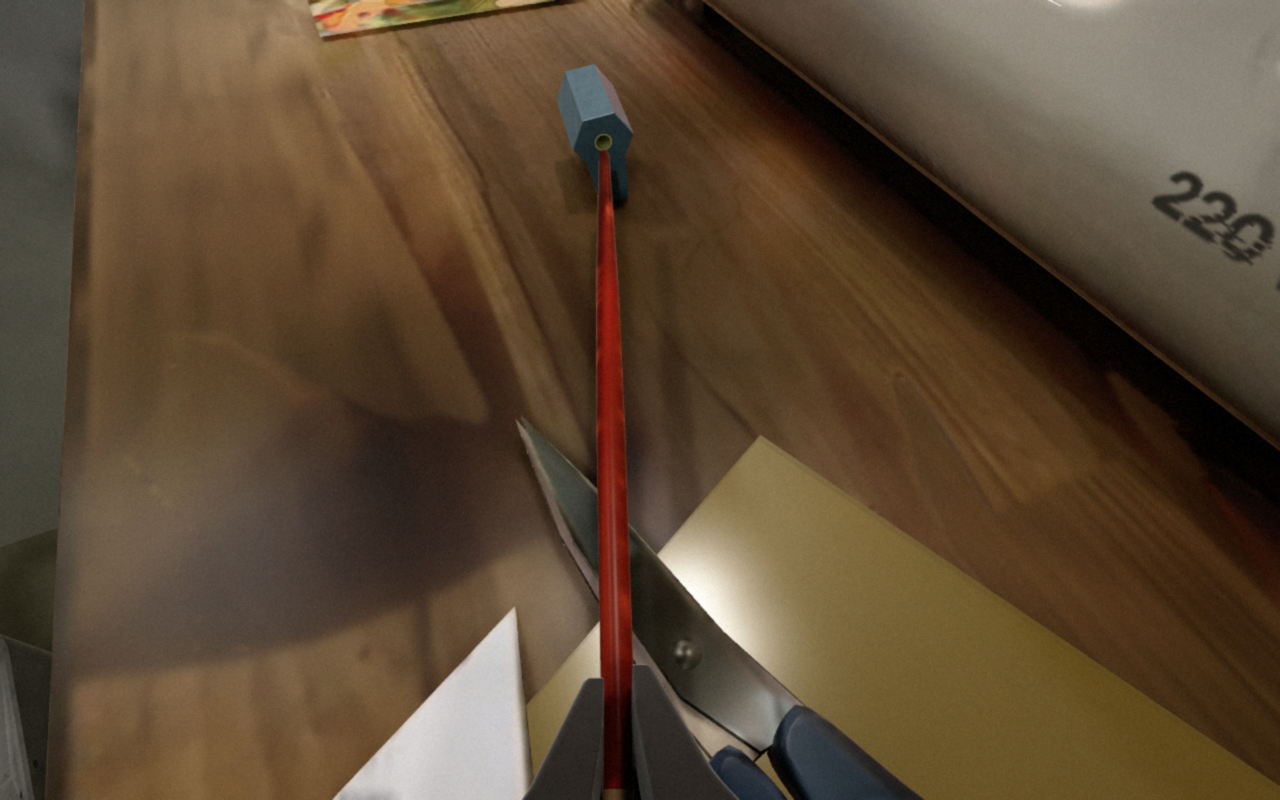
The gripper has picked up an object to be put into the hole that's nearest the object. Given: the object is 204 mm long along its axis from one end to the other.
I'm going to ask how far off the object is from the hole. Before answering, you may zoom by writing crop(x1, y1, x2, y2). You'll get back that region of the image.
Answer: crop(540, 90, 650, 200)
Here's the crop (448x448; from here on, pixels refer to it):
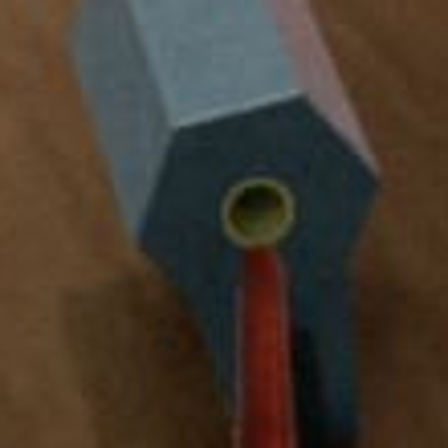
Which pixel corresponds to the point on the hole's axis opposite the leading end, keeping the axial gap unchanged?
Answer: [284, 284]
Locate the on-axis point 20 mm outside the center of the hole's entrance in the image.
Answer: [310, 353]
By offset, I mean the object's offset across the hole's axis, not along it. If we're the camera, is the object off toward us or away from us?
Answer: toward us
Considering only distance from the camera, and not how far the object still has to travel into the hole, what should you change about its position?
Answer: Move it farther from the camera
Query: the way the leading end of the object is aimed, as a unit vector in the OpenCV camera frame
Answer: [-0.04, -0.82, 0.58]
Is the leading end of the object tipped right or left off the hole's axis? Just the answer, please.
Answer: right
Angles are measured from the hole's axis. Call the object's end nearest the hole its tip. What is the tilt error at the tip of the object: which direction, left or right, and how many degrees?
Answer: Right, 11°
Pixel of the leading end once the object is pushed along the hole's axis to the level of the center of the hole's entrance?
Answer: [234, 186]
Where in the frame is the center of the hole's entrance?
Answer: [258, 213]
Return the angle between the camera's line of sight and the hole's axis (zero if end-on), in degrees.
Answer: 34
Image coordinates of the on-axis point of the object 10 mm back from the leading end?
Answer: [261, 333]
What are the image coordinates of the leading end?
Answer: [260, 258]
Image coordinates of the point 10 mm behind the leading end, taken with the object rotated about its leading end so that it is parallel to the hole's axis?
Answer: [287, 330]
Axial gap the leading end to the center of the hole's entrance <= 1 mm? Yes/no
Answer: no
